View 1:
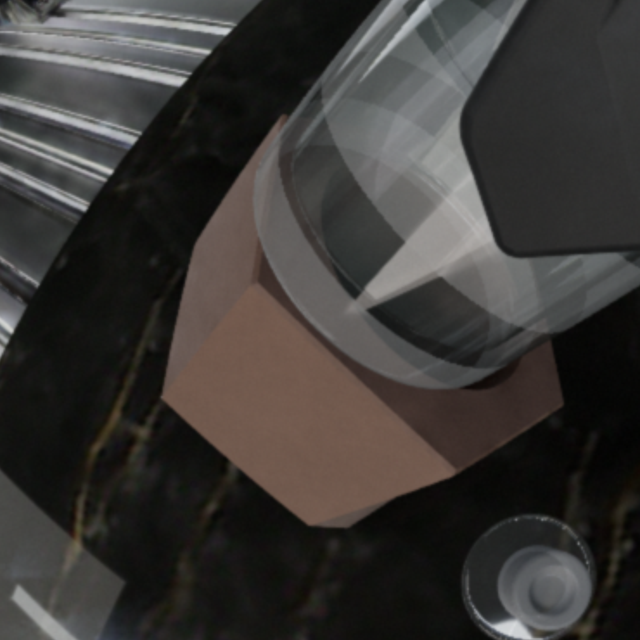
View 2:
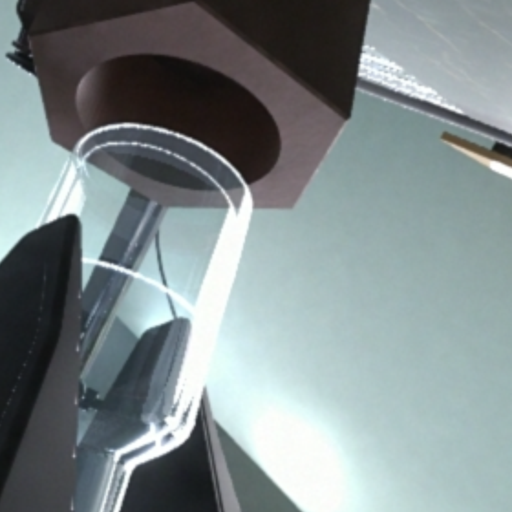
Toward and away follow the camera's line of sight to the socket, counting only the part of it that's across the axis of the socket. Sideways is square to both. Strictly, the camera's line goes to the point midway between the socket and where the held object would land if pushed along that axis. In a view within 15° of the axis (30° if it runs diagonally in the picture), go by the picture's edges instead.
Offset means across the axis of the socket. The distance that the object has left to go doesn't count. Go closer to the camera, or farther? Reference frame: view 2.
Closer.
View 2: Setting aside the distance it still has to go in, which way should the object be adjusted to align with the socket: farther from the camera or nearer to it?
Nearer
